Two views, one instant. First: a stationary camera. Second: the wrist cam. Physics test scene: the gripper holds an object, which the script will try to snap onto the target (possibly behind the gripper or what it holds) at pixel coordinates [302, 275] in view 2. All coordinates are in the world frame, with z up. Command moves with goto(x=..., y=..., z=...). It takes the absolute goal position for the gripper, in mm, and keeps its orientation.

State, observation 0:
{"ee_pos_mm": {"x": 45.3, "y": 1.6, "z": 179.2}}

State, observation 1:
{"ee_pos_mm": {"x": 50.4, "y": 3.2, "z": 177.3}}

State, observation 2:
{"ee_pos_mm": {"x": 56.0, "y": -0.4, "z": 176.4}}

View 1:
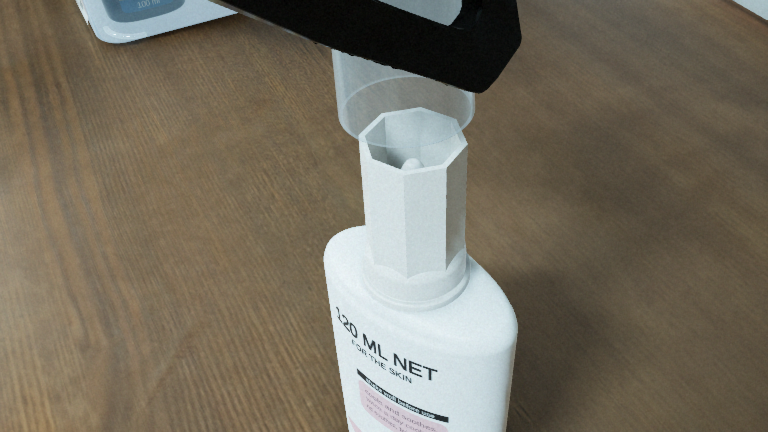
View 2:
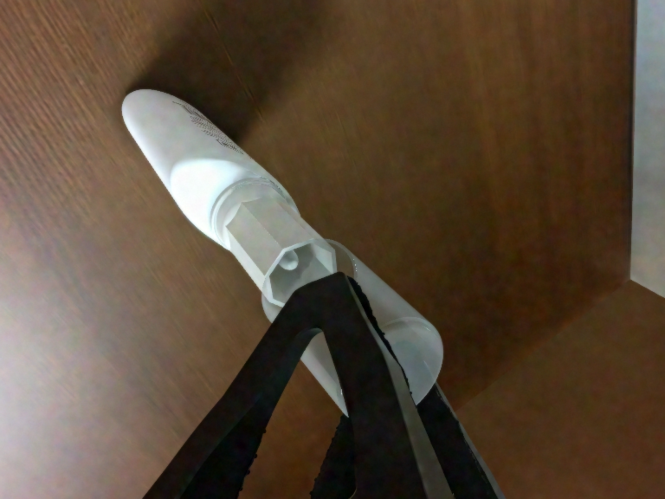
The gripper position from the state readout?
{"x": 56.0, "y": -0.4, "z": 176.4}

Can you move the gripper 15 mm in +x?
goto(x=71.0, y=-0.4, z=176.4)

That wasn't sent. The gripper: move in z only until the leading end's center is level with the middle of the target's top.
goto(x=56.0, y=-0.4, z=168.4)
